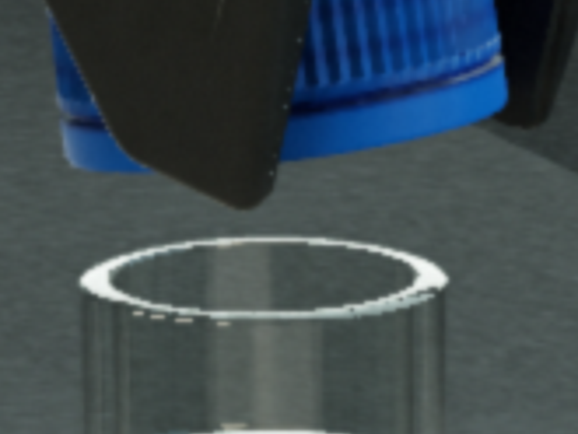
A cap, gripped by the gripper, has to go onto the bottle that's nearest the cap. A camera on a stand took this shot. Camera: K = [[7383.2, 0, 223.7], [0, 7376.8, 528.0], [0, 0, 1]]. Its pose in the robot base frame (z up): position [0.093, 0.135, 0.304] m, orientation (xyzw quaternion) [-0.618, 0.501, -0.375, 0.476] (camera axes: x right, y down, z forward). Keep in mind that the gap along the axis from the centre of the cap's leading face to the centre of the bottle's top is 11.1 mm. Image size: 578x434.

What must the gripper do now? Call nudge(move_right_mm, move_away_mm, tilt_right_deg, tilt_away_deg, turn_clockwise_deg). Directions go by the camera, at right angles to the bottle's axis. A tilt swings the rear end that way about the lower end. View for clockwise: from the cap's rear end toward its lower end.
nudge(-1.8, 1.2, 7, -4, 0)
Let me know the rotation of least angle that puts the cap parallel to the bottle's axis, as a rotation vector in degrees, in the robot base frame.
[8, -3, 0]
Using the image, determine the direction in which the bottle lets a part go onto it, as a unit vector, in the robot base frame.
[0.00, 0.00, -1.00]
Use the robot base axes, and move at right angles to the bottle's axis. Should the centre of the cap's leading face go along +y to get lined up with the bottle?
yes
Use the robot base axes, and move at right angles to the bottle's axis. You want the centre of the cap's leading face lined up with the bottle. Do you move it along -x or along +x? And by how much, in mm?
0.8 mm +x
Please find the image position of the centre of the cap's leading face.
[286, 130]
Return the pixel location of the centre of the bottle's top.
[262, 276]
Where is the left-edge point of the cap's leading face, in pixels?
[66, 159]
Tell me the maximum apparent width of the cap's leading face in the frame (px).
444
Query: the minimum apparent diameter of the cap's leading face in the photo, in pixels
62
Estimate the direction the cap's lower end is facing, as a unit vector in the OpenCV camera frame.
[0.13, 0.97, 0.19]
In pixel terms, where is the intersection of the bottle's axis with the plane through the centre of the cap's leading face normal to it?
[261, 126]
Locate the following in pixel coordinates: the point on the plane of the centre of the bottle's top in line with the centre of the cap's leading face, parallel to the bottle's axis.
[288, 280]
